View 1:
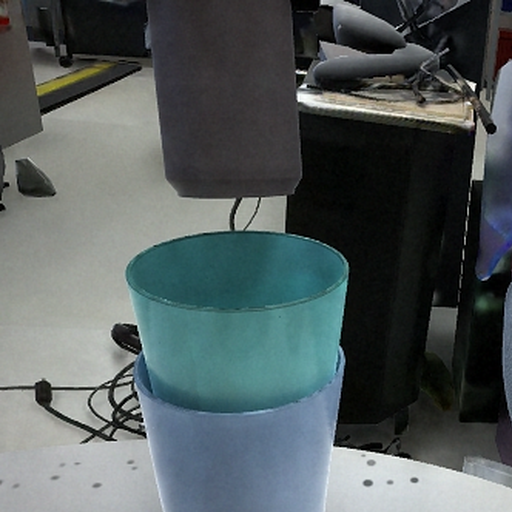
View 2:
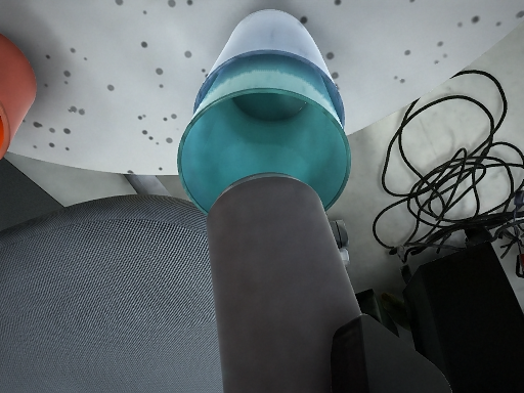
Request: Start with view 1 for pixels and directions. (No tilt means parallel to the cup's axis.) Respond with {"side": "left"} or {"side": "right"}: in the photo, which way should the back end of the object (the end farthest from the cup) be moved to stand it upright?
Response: {"side": "right"}
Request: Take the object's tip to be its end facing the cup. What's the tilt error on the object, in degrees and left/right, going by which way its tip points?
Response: 2.2° right
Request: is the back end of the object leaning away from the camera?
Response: yes
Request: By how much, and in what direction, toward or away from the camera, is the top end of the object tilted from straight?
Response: 14.4° away from the camera
